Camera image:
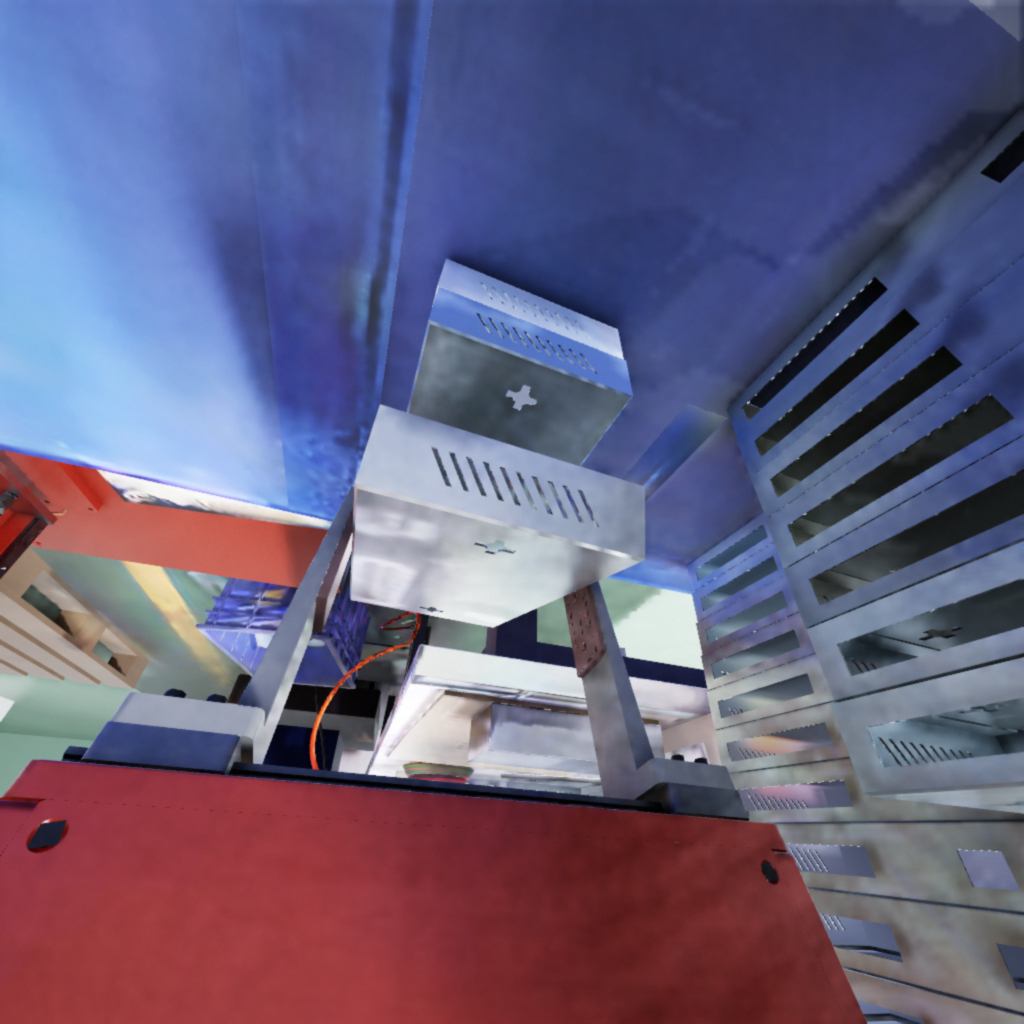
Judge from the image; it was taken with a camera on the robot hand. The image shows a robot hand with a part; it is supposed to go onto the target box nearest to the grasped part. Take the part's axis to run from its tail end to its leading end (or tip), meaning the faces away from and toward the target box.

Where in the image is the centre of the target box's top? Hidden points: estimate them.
(478, 482)
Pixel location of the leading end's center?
(463, 531)
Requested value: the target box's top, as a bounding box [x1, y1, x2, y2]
[376, 319, 634, 568]
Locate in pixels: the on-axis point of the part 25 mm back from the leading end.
(454, 580)
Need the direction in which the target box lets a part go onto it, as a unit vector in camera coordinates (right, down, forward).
[0.05, -0.79, 0.61]
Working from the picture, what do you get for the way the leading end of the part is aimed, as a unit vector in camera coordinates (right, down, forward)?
[0.13, -0.90, 0.42]
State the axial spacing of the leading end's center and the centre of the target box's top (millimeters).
38.3 mm
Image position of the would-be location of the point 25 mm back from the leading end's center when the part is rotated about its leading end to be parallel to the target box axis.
(457, 576)
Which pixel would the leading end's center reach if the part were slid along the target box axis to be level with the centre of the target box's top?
(471, 473)
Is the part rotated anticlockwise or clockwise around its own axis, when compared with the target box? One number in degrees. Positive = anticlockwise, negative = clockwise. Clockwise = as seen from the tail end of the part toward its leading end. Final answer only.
0
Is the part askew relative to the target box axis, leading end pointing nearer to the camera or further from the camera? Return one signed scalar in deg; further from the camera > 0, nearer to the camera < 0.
-13
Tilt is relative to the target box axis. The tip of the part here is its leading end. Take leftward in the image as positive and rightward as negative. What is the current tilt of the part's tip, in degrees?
-3°
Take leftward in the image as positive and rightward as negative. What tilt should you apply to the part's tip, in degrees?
3°
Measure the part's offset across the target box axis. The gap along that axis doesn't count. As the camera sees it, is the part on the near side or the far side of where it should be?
the near side
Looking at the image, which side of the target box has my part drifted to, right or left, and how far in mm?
Left, 4.3 mm
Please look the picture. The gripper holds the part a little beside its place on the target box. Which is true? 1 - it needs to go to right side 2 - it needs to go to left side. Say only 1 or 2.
1
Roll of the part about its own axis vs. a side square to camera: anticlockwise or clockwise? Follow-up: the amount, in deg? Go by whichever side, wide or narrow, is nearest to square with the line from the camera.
Clockwise, 10 degrees
